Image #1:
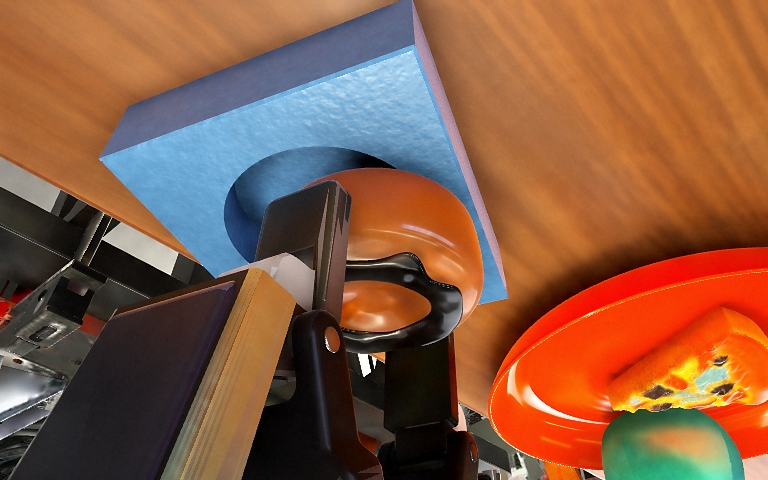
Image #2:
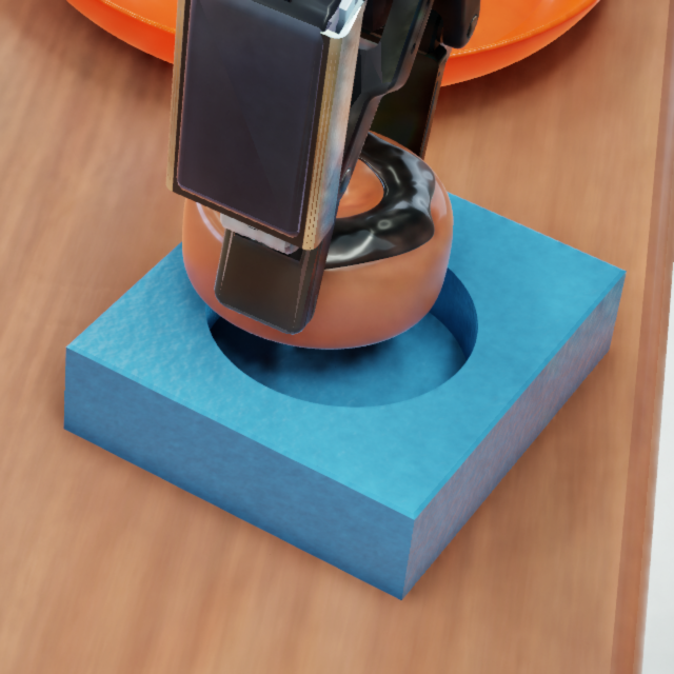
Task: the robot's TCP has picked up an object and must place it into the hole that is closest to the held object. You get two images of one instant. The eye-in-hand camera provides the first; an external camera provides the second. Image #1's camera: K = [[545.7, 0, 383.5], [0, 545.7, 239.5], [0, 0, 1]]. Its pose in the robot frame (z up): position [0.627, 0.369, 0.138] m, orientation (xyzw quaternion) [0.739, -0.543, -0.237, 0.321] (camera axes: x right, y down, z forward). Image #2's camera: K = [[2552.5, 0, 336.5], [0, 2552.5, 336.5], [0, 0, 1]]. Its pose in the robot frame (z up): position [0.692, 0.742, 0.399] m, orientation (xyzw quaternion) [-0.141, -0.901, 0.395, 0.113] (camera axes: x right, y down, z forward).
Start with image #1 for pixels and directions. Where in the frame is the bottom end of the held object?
(373, 237)

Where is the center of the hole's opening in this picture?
(328, 229)

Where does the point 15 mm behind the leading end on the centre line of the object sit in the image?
(374, 278)

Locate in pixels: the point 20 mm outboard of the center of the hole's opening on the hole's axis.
(323, 282)

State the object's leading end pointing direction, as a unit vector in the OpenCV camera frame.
[-0.02, -0.77, 0.64]

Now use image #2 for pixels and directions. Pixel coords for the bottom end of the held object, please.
(311, 272)

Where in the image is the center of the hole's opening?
(342, 313)

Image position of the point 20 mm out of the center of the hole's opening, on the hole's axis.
(350, 244)

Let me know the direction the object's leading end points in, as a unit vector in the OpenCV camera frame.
[-0.12, 0.78, 0.62]

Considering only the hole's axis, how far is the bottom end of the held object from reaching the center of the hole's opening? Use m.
0.0017 m

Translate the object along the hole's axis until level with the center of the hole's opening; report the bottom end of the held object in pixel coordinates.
(311, 277)

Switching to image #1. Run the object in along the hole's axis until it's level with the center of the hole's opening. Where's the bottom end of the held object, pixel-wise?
(373, 232)

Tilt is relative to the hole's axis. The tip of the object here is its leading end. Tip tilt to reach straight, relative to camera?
3.1° away from the camera.

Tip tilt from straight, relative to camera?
3.1° toward the camera.

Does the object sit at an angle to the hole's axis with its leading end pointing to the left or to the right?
left

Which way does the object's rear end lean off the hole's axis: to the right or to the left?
right

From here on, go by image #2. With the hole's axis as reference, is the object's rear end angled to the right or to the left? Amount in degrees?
1.5 deg right
